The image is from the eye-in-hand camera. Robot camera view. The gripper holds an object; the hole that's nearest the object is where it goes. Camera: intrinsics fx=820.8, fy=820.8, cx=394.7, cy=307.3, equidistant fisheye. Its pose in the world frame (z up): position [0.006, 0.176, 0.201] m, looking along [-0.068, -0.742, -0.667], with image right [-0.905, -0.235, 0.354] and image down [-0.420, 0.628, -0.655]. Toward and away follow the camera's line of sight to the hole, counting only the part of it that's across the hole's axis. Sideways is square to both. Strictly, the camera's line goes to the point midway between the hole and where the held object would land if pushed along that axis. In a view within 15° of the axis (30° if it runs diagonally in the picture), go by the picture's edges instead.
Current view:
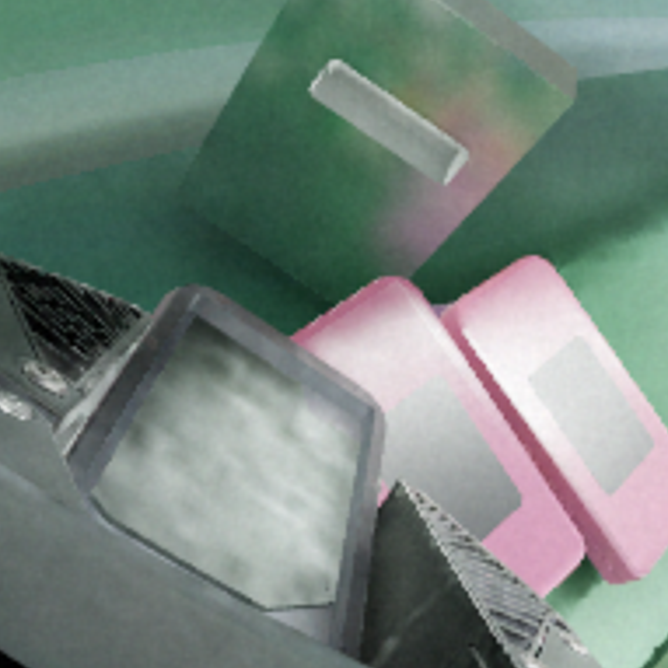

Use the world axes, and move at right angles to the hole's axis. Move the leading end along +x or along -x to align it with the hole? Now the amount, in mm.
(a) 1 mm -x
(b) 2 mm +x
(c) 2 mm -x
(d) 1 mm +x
b
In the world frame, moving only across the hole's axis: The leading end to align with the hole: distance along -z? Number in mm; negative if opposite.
+2
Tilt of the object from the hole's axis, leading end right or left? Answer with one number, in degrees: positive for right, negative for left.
-3.0
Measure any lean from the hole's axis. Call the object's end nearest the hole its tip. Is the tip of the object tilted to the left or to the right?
The tip is tilted to the left.
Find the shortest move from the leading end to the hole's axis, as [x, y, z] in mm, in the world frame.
[2.2, 0.0, -1.8]
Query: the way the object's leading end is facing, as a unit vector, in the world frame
[0.07, -0.96, -0.29]
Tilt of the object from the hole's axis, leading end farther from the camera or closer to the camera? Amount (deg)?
farther, 16.9°
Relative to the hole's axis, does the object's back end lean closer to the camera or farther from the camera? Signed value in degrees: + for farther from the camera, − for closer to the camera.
-16.9
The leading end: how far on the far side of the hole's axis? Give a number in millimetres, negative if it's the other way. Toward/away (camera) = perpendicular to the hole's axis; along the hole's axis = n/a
-2
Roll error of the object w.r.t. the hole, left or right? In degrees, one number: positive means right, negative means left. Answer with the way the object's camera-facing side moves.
+1.3
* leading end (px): (274, 361)
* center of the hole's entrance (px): (389, 122)
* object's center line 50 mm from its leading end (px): (218, 511)
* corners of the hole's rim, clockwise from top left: (332, 55), (472, 153), (443, 187), (306, 93)
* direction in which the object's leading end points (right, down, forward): [0.06, -0.44, 0.90]
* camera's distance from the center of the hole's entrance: 26.8 cm
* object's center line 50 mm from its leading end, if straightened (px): (182, 549)
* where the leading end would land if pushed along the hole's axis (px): (397, 121)
